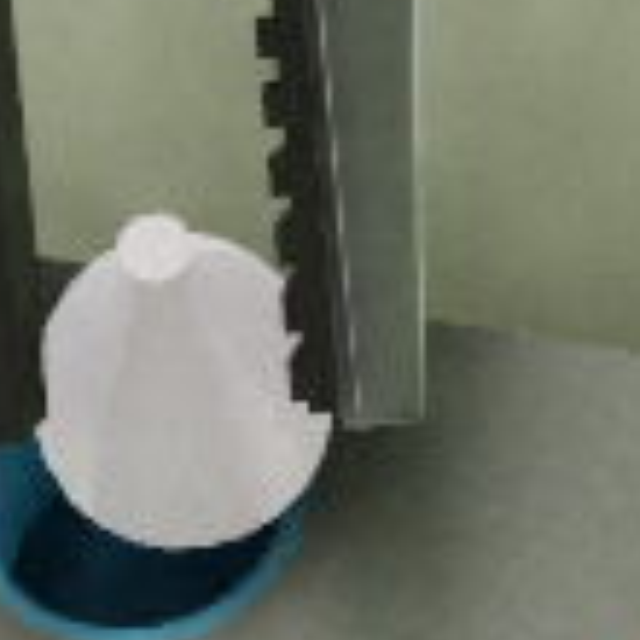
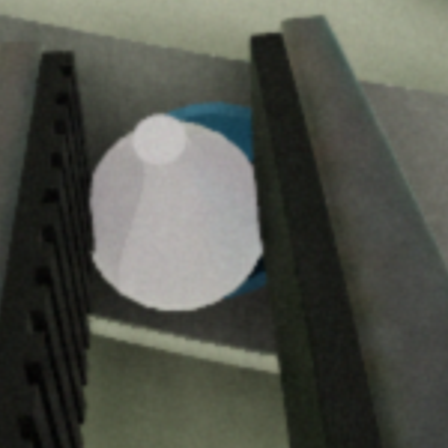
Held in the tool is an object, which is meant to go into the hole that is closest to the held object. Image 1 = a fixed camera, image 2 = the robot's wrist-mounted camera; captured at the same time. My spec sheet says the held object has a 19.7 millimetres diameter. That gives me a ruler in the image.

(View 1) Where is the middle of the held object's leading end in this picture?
(185, 414)
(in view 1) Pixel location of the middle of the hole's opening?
(131, 488)
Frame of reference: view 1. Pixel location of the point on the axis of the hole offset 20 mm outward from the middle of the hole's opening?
(97, 348)
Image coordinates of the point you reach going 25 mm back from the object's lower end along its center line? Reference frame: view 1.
(154, 256)
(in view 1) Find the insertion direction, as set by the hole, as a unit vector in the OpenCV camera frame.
[0.21, 0.40, 0.89]
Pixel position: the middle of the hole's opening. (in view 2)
(212, 198)
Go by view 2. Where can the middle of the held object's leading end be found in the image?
(177, 227)
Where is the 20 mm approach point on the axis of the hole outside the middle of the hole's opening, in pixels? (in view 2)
(211, 145)
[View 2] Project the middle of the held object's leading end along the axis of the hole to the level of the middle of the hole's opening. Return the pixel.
(178, 232)
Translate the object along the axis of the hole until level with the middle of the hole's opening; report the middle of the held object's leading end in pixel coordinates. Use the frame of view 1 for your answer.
(189, 433)
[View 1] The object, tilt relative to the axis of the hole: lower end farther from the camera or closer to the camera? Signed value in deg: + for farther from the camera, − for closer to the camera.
4
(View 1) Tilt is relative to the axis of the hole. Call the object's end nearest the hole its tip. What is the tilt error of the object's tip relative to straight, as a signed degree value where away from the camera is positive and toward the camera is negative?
+4°
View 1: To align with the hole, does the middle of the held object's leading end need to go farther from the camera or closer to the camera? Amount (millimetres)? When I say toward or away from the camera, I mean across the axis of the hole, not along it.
Closer, 3.1 mm
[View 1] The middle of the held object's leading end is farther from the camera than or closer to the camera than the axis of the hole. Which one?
Farther
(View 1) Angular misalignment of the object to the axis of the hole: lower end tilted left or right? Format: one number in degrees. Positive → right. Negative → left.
0
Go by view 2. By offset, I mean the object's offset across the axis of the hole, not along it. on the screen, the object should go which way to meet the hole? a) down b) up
b
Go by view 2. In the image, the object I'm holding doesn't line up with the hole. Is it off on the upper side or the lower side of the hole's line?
lower
